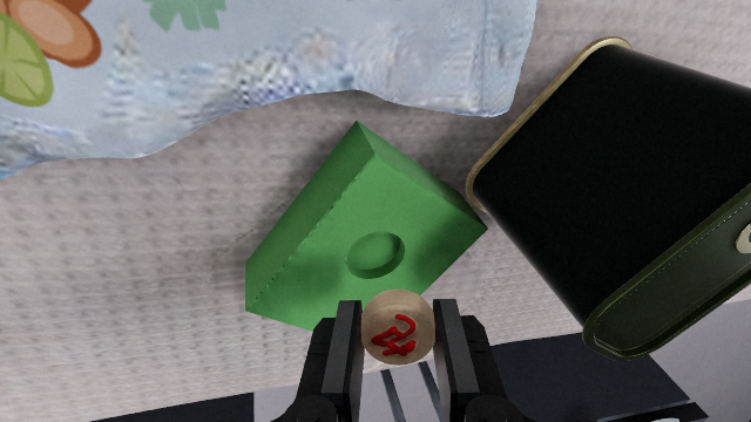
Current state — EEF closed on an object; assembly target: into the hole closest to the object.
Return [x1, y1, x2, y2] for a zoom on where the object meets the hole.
[300, 180, 500, 380]
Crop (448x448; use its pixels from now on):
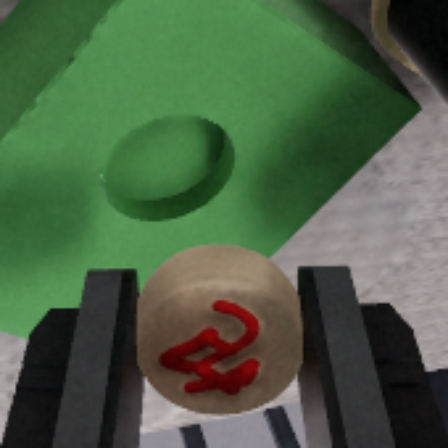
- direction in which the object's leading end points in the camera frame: [0.04, -0.38, 0.93]
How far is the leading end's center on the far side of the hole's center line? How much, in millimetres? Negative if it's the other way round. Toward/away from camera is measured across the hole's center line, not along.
-6
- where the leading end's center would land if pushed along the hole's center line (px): [157, 148]
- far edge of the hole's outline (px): [186, 214]
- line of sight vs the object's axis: 37°
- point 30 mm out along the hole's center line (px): [216, 293]
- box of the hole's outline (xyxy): [101, 115, 234, 220]
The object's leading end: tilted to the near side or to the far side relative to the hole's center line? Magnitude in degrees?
far side, 18°
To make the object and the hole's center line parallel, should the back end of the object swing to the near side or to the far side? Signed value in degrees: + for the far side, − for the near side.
18
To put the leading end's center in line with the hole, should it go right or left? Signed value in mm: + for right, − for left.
1
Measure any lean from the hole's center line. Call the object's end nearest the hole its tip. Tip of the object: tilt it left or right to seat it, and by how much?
Left by 12°
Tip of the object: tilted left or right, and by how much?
Right by 12°
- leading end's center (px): [218, 307]
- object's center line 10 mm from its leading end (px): [219, 353]
